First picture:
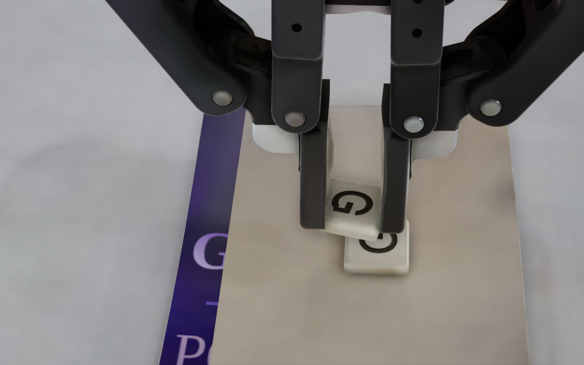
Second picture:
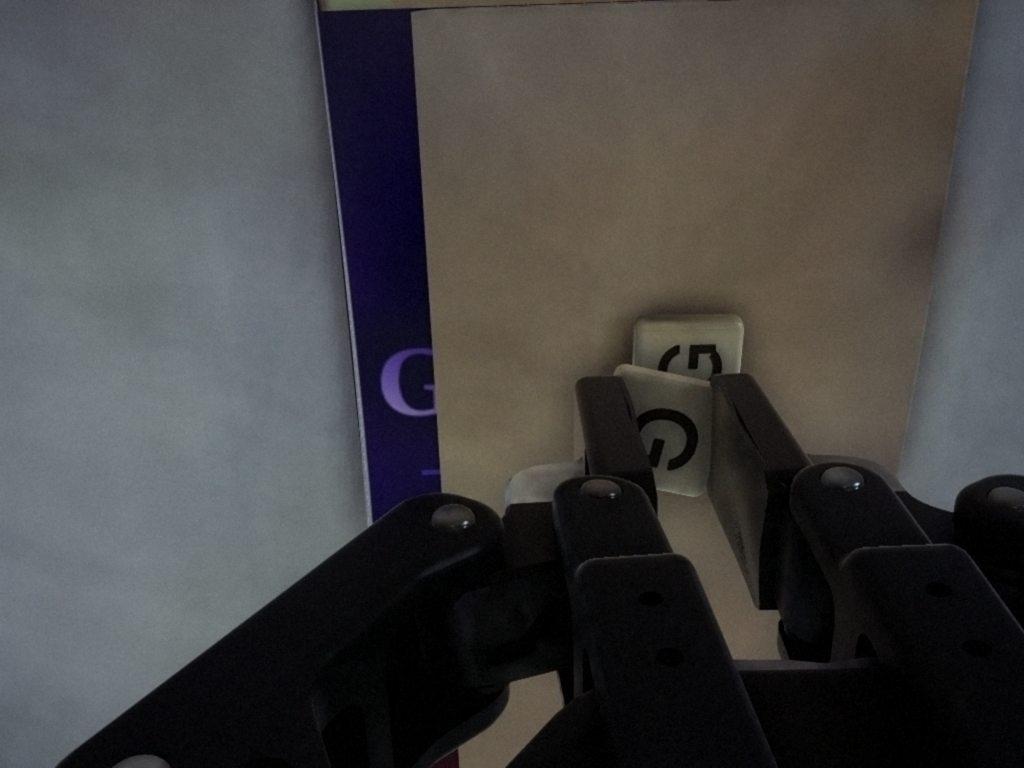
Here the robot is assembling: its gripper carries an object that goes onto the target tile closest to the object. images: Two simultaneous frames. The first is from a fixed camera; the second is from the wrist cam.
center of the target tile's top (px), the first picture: (377, 240)
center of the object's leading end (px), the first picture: (351, 215)
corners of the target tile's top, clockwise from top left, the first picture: (346, 214), (409, 216), (409, 267), (343, 265)
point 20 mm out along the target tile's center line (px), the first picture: (378, 196)
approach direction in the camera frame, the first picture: [0.05, 0.67, 0.74]
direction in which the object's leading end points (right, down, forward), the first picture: [0.01, 0.79, 0.62]
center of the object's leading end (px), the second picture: (657, 426)
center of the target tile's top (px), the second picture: (688, 372)
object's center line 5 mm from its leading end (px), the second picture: (662, 436)
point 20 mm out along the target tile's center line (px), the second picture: (708, 426)
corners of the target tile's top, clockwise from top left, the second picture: (636, 323), (746, 321), (737, 418), (632, 420)
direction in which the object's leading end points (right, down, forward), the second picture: [-0.03, -0.30, 0.95]
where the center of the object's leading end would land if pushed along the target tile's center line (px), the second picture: (646, 386)
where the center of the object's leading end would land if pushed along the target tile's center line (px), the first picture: (352, 246)

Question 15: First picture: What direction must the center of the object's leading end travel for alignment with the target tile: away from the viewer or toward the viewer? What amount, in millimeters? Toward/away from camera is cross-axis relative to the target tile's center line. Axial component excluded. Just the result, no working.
away, 2.5 mm

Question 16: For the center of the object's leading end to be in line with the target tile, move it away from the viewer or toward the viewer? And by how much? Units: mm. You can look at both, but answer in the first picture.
away, 2.5 mm

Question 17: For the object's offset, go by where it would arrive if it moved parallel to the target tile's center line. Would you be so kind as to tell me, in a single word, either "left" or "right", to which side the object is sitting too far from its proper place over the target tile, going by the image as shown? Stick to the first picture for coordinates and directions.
left

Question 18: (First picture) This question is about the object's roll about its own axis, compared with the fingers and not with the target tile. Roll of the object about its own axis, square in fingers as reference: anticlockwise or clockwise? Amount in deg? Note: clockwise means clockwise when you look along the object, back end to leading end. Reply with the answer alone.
clockwise, 14°

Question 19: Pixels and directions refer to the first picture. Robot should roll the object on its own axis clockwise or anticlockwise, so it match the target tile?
anticlockwise

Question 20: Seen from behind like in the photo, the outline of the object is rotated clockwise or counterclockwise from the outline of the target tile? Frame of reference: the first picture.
clockwise

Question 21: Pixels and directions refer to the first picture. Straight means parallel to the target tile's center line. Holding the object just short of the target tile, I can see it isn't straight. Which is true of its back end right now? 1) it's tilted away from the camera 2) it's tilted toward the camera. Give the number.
1
